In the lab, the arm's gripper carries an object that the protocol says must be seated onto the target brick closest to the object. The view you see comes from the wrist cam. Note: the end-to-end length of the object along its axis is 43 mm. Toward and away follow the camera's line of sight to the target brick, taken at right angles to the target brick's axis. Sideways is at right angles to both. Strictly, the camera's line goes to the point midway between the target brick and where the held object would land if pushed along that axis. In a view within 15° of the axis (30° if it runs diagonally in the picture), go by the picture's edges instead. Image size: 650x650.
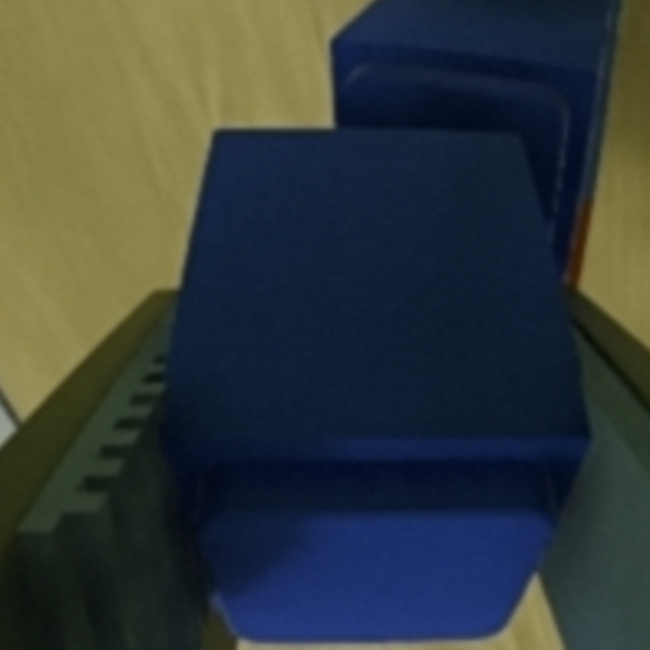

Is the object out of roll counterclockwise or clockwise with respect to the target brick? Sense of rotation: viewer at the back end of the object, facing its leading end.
Clockwise

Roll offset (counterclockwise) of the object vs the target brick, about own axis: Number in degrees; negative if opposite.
-4

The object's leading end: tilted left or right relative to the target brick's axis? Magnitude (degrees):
20 deg left

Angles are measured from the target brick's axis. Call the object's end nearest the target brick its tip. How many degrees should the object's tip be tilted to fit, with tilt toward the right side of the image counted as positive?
20°

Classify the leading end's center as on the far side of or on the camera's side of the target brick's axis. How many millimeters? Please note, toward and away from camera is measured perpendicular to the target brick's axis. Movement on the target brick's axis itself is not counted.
5.9 mm to the far side

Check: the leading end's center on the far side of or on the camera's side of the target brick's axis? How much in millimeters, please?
5.9 mm to the far side

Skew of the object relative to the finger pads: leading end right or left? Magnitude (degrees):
0 deg

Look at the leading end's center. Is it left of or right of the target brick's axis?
Left

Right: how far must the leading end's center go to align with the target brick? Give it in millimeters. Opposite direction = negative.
+5.6

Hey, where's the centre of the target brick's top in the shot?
(445, 186)

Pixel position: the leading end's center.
(362, 241)

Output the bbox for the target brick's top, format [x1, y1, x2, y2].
[335, 72, 570, 294]

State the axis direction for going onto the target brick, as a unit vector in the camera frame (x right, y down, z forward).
[0.28, -0.71, 0.64]

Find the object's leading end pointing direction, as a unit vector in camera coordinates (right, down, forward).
[-0.05, -0.82, 0.58]

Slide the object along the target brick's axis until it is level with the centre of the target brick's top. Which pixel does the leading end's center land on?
(386, 200)
